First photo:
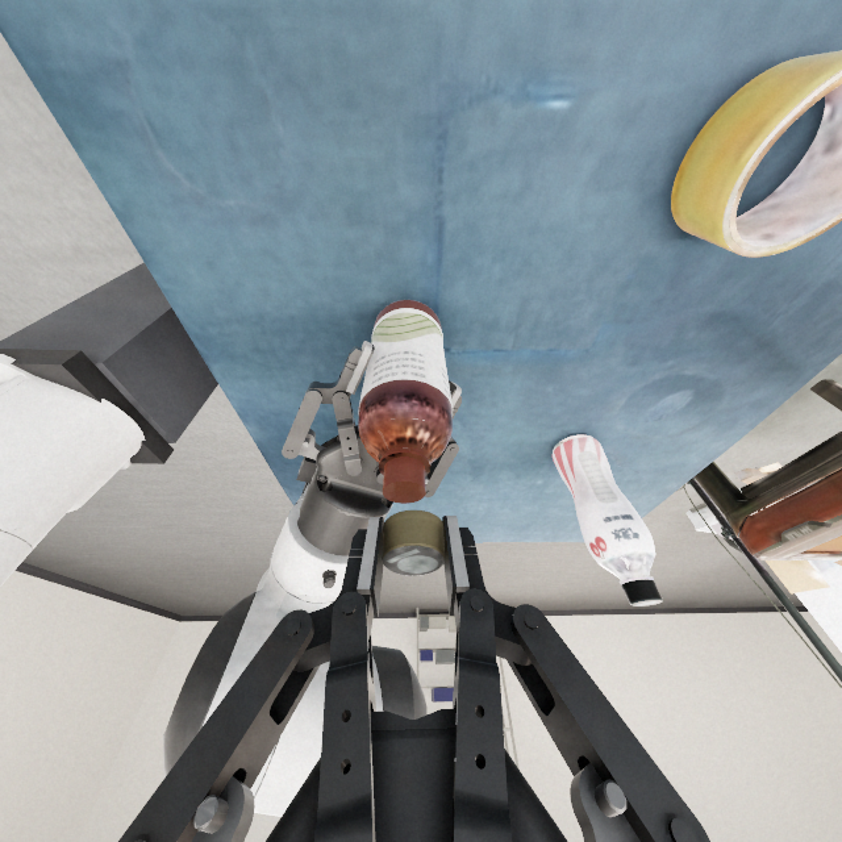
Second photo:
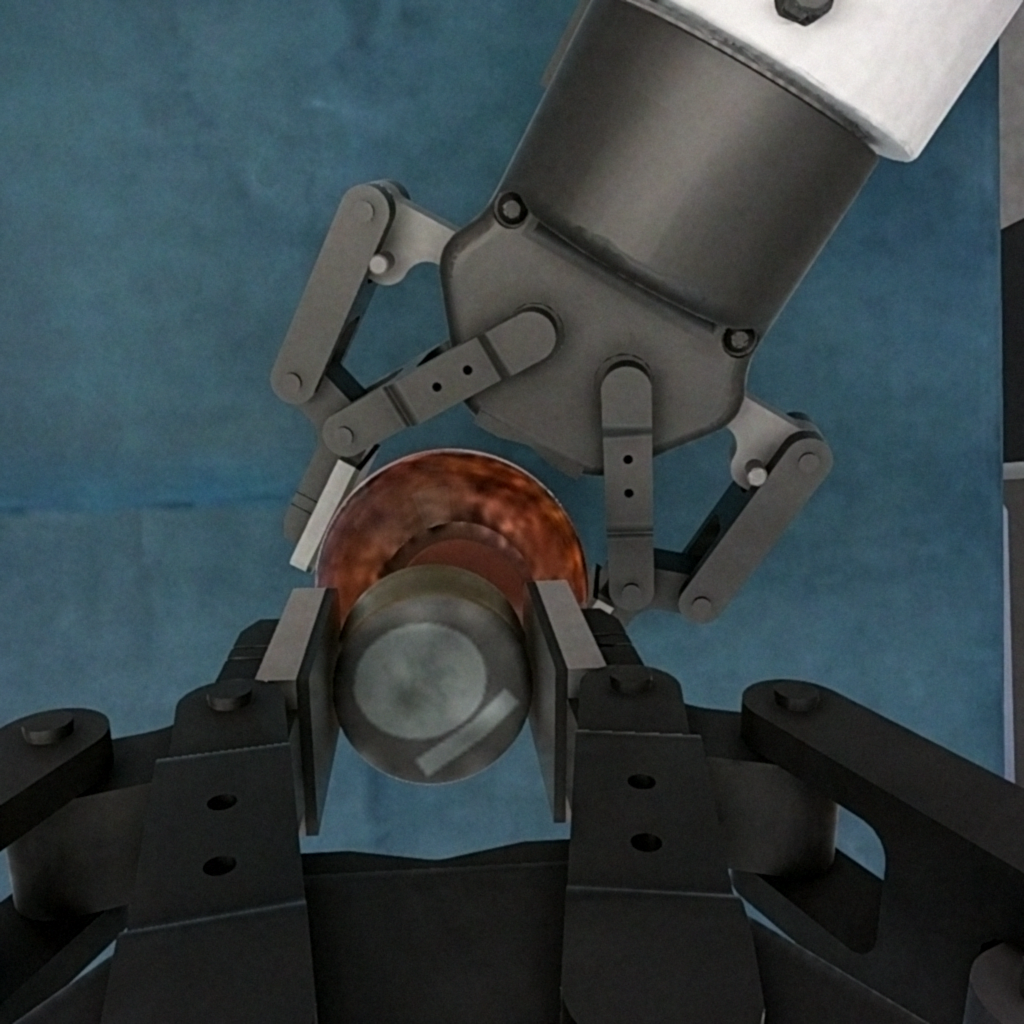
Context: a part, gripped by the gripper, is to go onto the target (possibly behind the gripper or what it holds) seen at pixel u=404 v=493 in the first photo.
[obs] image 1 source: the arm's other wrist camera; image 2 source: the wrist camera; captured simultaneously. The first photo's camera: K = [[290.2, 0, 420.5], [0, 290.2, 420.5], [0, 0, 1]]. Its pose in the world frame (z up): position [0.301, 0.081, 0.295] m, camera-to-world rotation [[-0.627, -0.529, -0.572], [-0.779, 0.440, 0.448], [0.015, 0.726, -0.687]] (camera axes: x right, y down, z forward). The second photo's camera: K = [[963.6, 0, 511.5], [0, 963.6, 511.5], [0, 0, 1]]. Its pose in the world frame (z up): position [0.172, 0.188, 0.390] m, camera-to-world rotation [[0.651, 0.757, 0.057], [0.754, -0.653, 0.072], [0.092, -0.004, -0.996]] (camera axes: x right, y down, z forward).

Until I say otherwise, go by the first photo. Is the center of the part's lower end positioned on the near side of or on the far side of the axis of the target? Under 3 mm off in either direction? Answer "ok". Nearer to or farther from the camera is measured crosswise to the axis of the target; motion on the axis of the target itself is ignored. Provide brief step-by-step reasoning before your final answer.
Leading end at (413, 527), target at (404, 493)
Gap along the axis ≈ 22.7 mm
Pushed straight on, it lands at (413, 488)
Its miss has a component of 5.1 px to the near side
Scale that way ≈ 0.9 px/mm
Offset = 5.1 / 0.9 = 5.7 mm
Answer: Near side
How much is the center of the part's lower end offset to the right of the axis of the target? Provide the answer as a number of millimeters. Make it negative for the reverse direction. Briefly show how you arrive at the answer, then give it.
Leading end at (413, 527), target at (404, 493)
Gap along the axis ≈ 22.7 mm
Pushed straight on, it lands at (413, 488)
Its miss has a component of 9.5 px right
Scale that way ≈ 1.76 px/mm
Offset = 9.5 / 1.76 = 5.4 mm
Answer: 5.4
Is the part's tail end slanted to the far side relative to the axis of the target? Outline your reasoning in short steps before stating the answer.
If it were straight, the part would be seen about 67° from end-on
It's seen about 59° from end-on
Its tail end leans 67 - 59 = 8° to the near side, so its leading end points to the far side
Answer: No
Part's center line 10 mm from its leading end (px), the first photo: (413, 546)
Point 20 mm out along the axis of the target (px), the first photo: (403, 526)
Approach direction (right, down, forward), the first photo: [-0.01, -0.73, 0.69]
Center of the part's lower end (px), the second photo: (432, 656)
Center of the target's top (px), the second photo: (460, 608)
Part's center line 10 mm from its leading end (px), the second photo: (433, 675)
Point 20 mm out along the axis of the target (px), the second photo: (465, 619)
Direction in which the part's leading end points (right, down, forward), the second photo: [-0.09, -0.14, 0.99]
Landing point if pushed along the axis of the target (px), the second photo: (431, 638)
